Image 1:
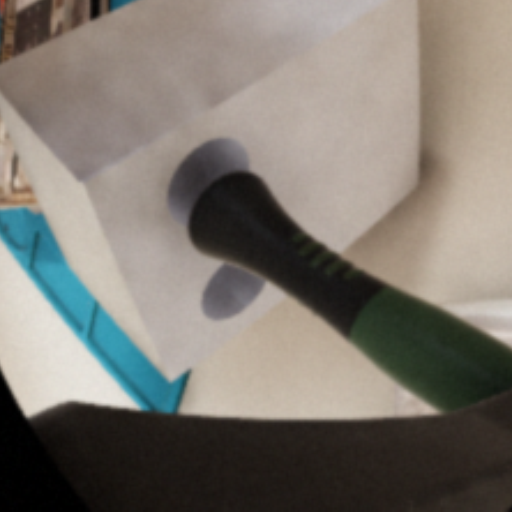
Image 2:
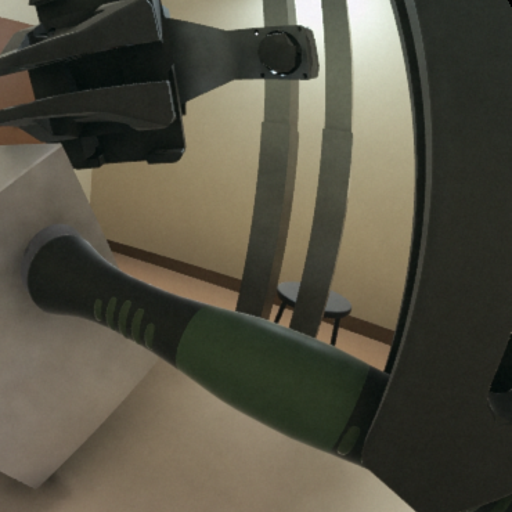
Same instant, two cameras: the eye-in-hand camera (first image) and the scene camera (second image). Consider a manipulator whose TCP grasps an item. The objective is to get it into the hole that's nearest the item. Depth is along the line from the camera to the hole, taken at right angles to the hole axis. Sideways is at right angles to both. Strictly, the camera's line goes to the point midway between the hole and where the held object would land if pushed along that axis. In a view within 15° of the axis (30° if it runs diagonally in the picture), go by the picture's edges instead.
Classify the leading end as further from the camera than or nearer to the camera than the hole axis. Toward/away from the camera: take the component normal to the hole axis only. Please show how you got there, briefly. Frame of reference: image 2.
Image 2: leading end at (56, 271), hole at (55, 263)
Image 1: leading end at (220, 208), hole at (209, 183)
Let g be the gap along the axis, d the offset away from image 2's camera, and s the offset downward in image 2
s ≈ 1.6 mm
In image 2 it looks 0.9 mm out along the axis: 0.63 g + 0.78 d - 0.01 s = 0.9
In image 1 it looks 2.5 mm across the axis (down is positive): -1.0 d = 2.5
Solving: g = 4.5 mm, d = -2.5 mm
Answer: Nearer

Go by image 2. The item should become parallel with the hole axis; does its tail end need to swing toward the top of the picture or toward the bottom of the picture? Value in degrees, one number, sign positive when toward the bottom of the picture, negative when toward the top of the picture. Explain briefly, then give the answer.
Leading end at (56, 271)
50 mm back along its center line: (270, 373)
If it were straight, that would be at (269, 372)
The difference has a component of 0.2 px toward the bottom of the picture
At about 7.31 px/mm, that's 0.2 / 7.31 = 0.0 mm
Its tail end leans asin(0.0 / 50) = 0° that way
Answer: 0
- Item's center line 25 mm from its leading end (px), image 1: (317, 278)
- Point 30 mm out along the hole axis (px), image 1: (324, 266)
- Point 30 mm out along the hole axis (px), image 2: (153, 307)
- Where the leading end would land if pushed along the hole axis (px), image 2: (45, 266)
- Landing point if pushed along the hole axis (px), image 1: (206, 196)
